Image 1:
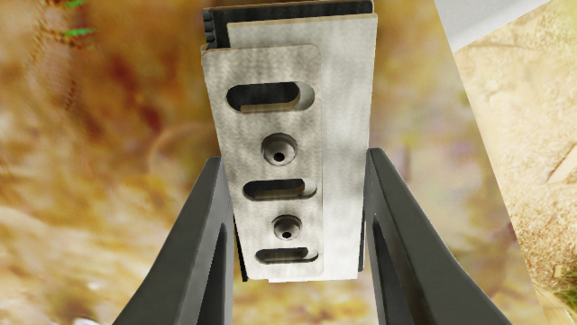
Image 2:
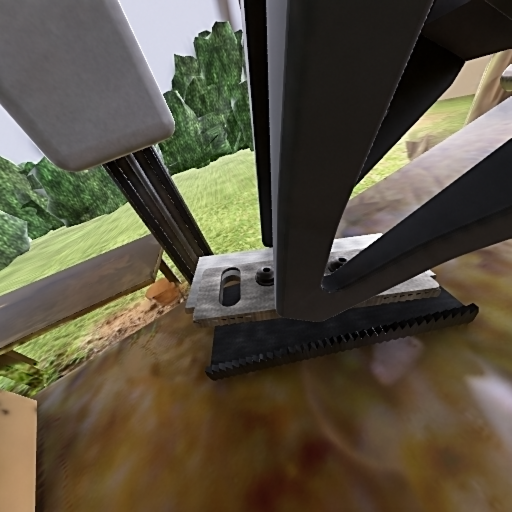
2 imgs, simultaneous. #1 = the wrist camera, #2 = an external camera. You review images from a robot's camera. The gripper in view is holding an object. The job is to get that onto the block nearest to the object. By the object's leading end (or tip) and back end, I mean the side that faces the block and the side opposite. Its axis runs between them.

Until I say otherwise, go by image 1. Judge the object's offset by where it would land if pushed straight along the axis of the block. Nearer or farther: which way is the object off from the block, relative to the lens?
Nearer

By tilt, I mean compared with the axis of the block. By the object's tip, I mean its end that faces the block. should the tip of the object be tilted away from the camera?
yes
